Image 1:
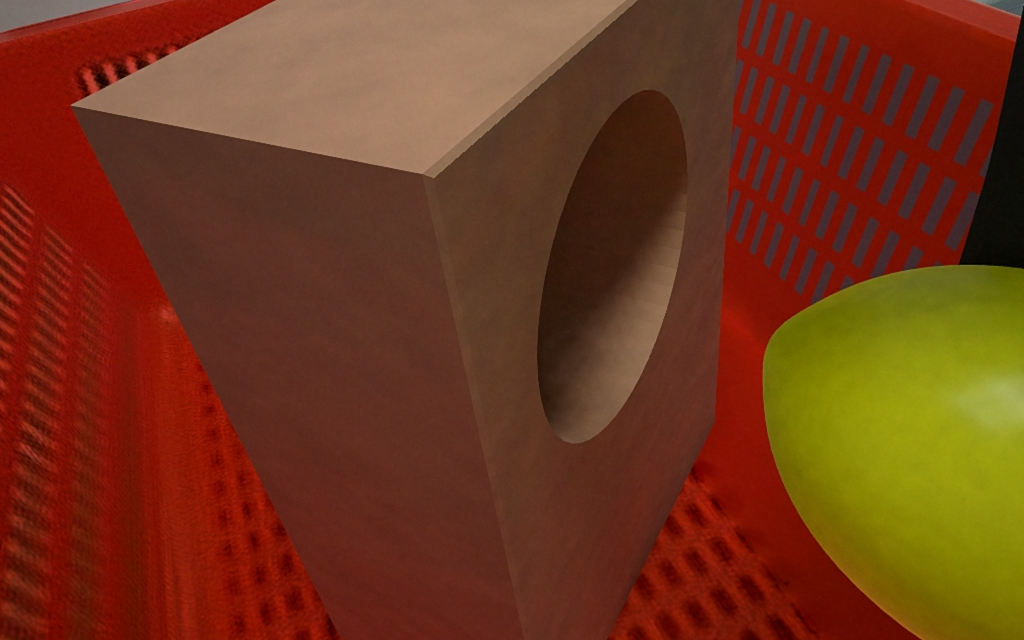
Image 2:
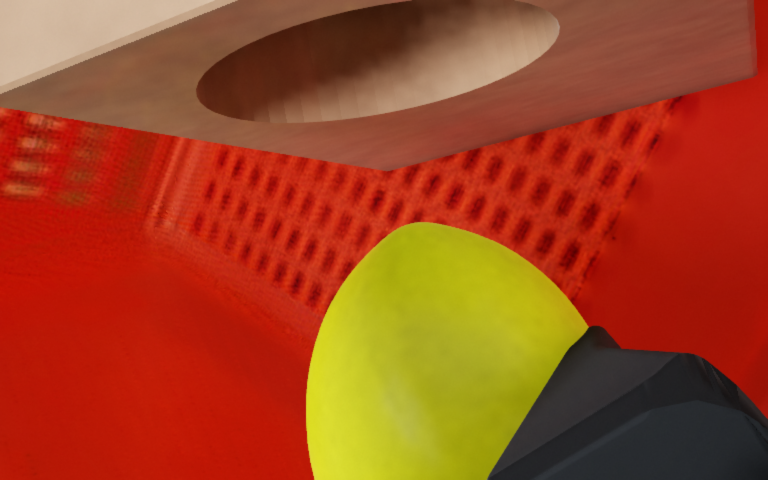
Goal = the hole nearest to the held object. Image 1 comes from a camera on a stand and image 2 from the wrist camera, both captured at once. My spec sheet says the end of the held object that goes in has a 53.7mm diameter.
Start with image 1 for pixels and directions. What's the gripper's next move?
Tilt the held object's tail end 14.7° toward the top of the picture and 9.6° toward the viewer, pivoting on its leading end. Shift the held object 4.6 mm toward the top of the picture and 2.0 mm toward the viewer. Then guide it straight in.
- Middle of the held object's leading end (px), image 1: (770, 338)
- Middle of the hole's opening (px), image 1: (623, 272)
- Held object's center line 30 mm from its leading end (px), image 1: (965, 441)
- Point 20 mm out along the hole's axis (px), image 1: (745, 301)
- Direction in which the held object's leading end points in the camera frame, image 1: [-0.83, -0.48, 0.27]
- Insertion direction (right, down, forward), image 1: [-0.86, -0.24, 0.45]
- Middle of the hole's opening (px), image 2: (378, 72)
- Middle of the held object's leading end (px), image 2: (409, 224)
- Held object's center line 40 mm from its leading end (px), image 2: (467, 440)
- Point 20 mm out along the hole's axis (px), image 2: (400, 193)
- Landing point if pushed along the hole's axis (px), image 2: (383, 79)
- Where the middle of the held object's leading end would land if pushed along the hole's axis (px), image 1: (620, 301)
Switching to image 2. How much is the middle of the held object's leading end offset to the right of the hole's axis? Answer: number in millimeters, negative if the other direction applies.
0.5
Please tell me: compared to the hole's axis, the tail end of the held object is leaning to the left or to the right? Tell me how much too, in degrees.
Right, 4.5°
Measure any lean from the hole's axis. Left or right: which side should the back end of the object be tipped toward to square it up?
Left
